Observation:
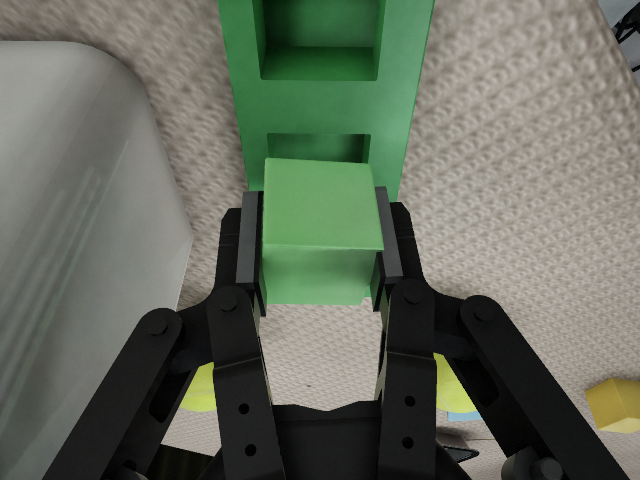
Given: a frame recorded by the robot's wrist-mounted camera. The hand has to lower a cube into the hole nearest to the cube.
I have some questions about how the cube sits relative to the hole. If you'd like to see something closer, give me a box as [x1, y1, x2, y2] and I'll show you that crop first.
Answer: [160, 70, 430, 340]
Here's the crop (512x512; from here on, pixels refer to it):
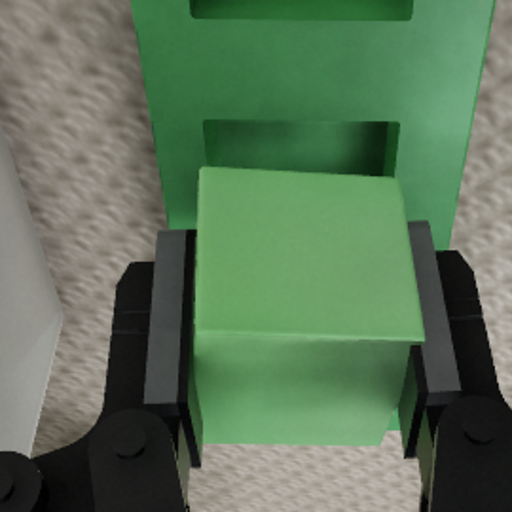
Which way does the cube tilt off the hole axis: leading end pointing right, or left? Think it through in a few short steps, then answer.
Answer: Leading end at (289, 236)
30 mm back along its center line: (296, 367)
If it were straight, that would be at (285, 361)
The difference has a component of 11.6 px right
At about 5.78 px/mm, that's 11.6 / 5.78 = 2.0 mm
Its rear end leans asin(2.0 / 30) = 4° that way, so its leading end points left
So: Left
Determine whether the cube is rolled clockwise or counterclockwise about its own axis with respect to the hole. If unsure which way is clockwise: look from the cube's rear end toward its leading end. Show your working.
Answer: Across its leading end, its midline runs from (196, 232) to (380, 241)
Matched to the hole, that would run from (196, 240) to (382, 233)
So it's rolled about 7° clockwise
So: Clockwise
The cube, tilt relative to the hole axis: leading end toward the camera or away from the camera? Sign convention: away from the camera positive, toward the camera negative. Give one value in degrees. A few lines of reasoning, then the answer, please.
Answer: If it were straight, the cube would be seen about 45° from end-on
It's seen about 49° from end-on
Its rear end leans 49 - 45 = 4° away from the camera, so its leading end points toward the camera
So: -4
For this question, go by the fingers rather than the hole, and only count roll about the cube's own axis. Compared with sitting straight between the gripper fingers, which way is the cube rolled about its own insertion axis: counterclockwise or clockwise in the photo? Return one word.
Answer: clockwise
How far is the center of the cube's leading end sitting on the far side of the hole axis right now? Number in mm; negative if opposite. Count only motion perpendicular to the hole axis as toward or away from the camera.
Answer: -2.3
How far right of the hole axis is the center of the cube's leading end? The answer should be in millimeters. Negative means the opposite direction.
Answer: -2.0
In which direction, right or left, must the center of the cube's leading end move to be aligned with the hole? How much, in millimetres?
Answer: Right, 2.0 mm
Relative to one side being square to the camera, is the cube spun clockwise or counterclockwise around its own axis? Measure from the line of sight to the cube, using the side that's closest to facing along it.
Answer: Clockwise
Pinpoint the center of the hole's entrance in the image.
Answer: (301, 194)
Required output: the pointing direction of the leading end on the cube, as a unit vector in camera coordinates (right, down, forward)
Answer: [-0.05, -0.81, 0.58]
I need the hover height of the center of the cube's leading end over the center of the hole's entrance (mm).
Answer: 14.7 mm
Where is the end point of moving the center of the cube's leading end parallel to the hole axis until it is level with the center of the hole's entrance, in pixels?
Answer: (291, 185)
